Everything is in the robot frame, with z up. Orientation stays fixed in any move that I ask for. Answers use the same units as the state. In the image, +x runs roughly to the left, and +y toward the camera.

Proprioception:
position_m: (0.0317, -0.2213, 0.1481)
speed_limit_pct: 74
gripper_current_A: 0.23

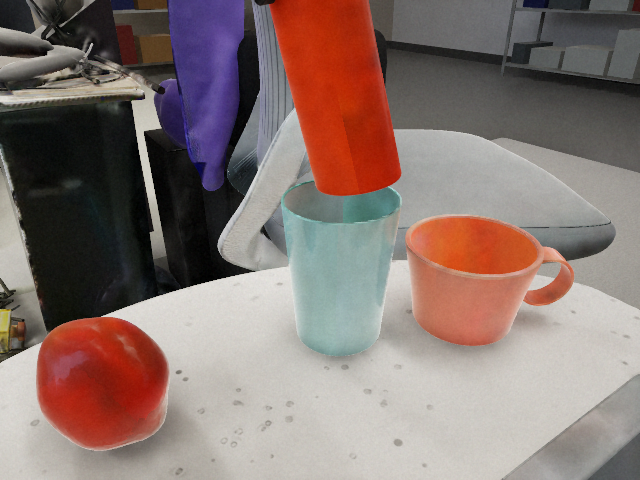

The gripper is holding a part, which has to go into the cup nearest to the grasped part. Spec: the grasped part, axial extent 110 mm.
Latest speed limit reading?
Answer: 74%
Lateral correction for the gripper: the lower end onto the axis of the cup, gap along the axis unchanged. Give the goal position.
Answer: (0.0386, -0.2201, 0.1481)
